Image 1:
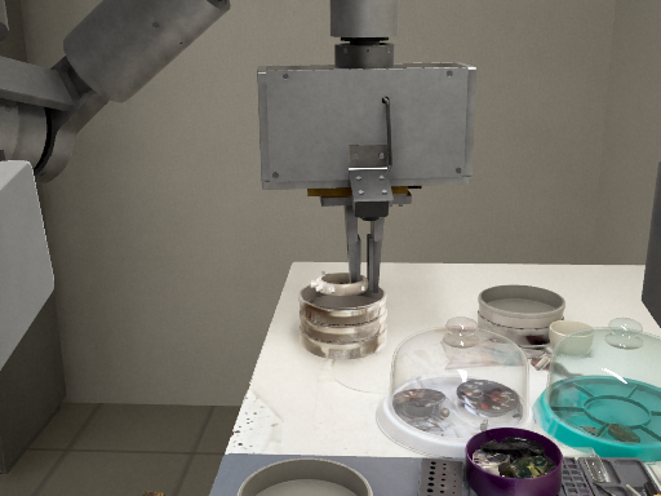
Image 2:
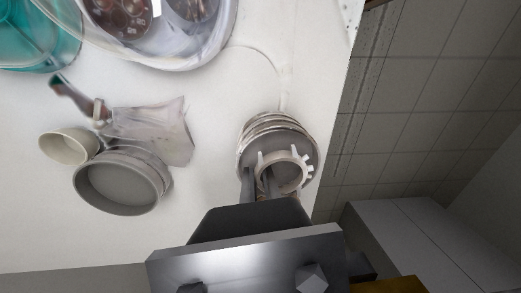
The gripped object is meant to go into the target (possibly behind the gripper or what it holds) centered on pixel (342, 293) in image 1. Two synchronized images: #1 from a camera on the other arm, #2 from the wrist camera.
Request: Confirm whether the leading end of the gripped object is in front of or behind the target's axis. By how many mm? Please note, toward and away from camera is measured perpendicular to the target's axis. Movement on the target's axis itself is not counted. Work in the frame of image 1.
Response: 1 mm behind
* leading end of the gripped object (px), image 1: [342, 289]
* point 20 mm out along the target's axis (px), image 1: [342, 268]
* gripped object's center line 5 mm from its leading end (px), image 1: [342, 283]
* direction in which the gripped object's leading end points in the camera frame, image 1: [0.01, 0.98, 0.22]
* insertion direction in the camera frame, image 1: [0.01, 0.96, 0.29]
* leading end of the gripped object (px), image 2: [279, 170]
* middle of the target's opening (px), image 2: [278, 167]
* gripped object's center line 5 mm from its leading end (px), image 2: [280, 174]
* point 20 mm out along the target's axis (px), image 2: [283, 184]
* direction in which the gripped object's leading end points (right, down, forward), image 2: [-0.08, -0.55, 0.83]
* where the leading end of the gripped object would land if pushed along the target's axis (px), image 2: [278, 167]
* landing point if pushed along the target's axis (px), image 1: [342, 293]
